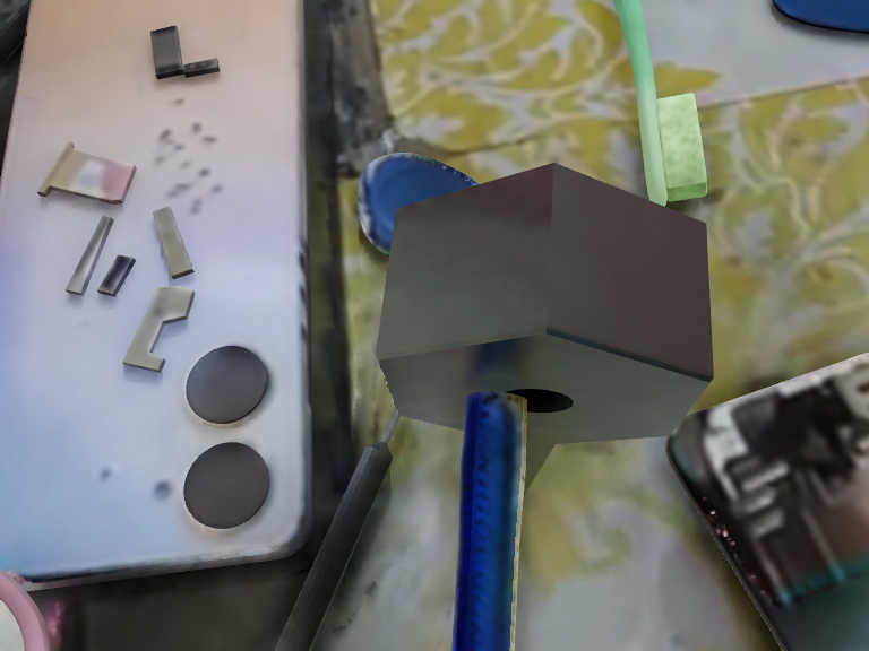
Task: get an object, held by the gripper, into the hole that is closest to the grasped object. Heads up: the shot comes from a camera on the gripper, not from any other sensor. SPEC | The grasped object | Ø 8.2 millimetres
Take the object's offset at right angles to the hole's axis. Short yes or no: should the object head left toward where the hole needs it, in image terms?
No
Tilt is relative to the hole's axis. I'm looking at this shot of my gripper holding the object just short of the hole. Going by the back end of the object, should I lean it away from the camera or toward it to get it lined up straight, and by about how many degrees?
Toward the camera, 5°
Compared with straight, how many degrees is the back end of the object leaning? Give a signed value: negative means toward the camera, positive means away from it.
+5°
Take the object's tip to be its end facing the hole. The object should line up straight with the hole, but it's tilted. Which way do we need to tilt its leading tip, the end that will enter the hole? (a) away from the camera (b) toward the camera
a
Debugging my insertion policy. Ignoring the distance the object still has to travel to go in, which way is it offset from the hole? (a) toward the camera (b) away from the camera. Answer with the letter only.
a
